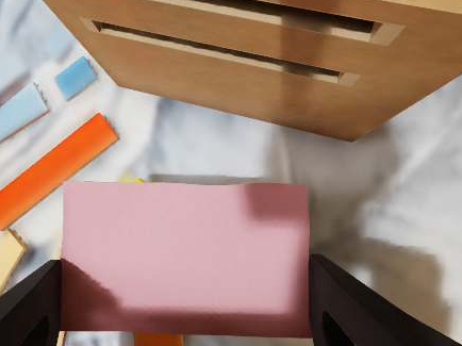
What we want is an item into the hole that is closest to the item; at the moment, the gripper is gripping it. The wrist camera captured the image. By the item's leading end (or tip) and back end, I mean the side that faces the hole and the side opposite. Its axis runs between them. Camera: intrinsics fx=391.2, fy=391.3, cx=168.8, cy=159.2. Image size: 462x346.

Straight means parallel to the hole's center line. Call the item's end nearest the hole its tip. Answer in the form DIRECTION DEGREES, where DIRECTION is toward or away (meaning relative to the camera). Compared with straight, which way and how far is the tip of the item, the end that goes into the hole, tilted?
toward 4
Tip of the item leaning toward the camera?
Yes
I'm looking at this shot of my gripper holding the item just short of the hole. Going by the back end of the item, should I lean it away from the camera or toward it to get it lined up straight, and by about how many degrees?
Toward the camera, 4°
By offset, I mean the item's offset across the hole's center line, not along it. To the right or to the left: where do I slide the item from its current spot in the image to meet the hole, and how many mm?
To the left, 2.8 mm
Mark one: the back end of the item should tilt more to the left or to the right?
left
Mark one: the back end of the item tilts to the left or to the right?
right
